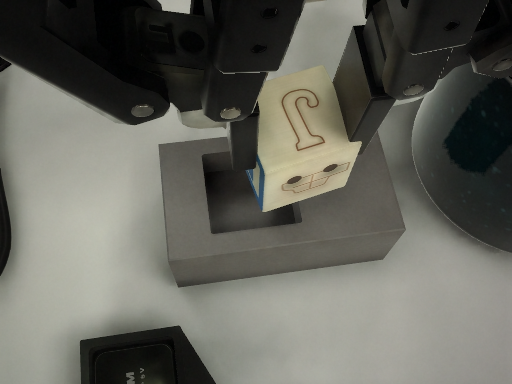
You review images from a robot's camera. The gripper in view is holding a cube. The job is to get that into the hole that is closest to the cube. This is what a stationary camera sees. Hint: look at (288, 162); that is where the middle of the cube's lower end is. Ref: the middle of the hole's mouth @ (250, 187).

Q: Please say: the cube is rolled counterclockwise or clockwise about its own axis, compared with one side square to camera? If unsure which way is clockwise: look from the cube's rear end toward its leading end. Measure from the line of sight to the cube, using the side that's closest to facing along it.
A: counterclockwise
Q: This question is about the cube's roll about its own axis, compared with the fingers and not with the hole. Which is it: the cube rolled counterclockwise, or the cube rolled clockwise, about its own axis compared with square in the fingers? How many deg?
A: counterclockwise, 10°
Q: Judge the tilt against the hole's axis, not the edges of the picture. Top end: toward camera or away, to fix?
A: away
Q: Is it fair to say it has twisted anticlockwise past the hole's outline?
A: Yes
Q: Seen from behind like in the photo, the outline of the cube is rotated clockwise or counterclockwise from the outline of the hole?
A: counterclockwise
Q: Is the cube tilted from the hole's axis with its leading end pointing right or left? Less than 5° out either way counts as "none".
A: none
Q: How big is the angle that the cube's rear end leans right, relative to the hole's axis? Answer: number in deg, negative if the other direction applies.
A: -1
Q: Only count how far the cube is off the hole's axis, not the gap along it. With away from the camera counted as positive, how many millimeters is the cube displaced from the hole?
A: 4 mm
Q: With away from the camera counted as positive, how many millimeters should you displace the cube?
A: -4 mm
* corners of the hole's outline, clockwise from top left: (201, 154), (287, 144), (302, 222), (211, 234)
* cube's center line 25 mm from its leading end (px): (294, 124)
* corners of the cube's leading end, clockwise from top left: (233, 139), (312, 115), (345, 186), (261, 213)
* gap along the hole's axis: 14 mm
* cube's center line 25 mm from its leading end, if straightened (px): (295, 122)
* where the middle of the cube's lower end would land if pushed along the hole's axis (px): (285, 181)
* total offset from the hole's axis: 13 mm
